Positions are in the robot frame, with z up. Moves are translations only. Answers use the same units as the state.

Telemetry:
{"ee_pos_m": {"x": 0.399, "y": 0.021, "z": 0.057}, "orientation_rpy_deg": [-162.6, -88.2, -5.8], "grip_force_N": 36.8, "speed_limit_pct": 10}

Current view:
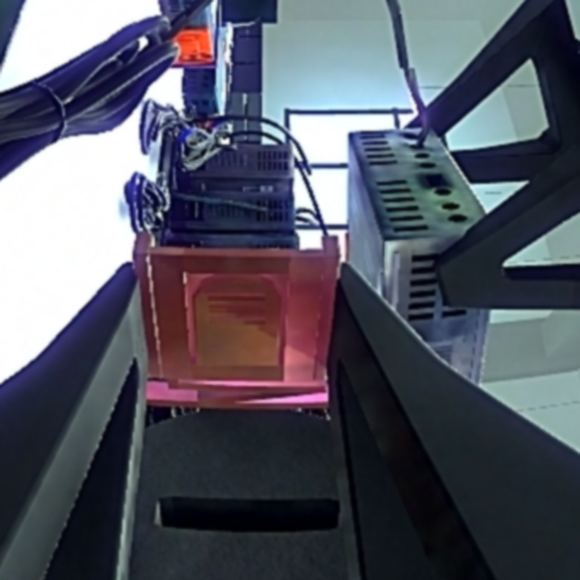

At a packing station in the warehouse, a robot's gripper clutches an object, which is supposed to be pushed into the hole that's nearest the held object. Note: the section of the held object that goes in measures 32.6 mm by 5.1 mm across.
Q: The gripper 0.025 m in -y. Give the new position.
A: {"x": 0.399, "y": -0.004, "z": 0.057}
